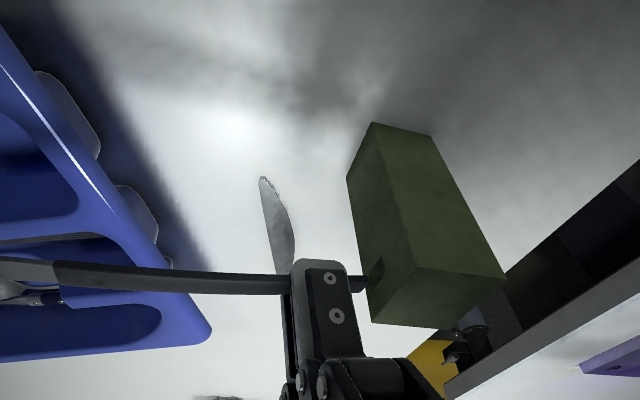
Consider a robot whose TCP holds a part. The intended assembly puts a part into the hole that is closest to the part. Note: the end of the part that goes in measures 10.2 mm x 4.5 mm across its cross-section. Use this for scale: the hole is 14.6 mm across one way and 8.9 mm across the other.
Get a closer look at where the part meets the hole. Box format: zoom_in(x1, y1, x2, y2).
zoom_in(330, 220, 430, 320)
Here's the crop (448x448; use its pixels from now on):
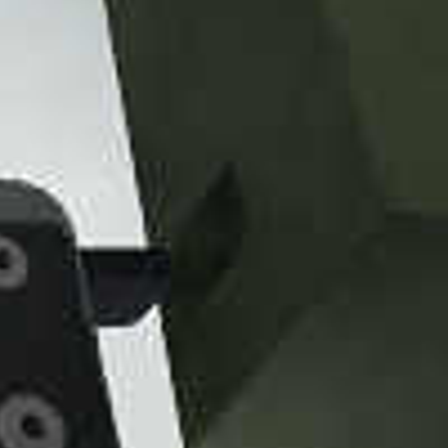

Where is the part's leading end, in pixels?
(158, 289)

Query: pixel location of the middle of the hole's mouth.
(208, 240)

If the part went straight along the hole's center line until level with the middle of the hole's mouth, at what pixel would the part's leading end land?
(181, 292)

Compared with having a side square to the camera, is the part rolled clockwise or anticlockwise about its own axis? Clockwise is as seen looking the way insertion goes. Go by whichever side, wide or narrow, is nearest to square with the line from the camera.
Anticlockwise

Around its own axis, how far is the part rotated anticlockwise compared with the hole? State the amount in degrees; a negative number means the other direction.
-1

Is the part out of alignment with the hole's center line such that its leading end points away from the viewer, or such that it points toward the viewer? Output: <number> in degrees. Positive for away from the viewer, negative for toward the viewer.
4

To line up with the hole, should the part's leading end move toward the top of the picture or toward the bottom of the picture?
Up

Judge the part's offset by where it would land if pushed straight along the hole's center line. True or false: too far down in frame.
True

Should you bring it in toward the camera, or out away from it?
In toward the camera

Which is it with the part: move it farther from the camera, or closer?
Move it closer to the camera, 5.2 mm.

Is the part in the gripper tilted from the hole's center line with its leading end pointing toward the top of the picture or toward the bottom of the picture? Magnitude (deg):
Up, 4°
